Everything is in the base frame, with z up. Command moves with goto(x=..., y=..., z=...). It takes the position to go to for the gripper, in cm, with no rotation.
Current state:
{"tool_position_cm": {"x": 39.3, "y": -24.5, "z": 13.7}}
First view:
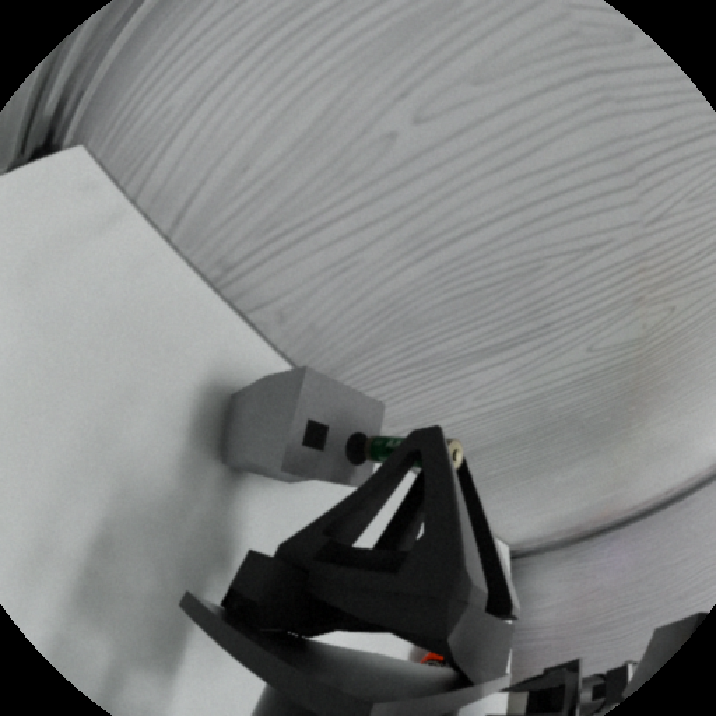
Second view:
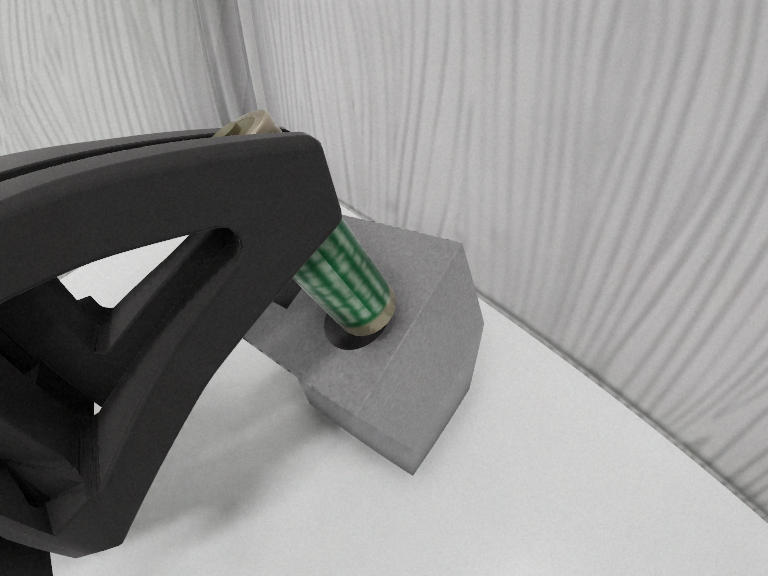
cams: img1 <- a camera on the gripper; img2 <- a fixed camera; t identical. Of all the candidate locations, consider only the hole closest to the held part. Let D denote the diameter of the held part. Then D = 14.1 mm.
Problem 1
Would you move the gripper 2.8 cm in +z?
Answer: goto(x=39.3, y=-24.5, z=16.5)
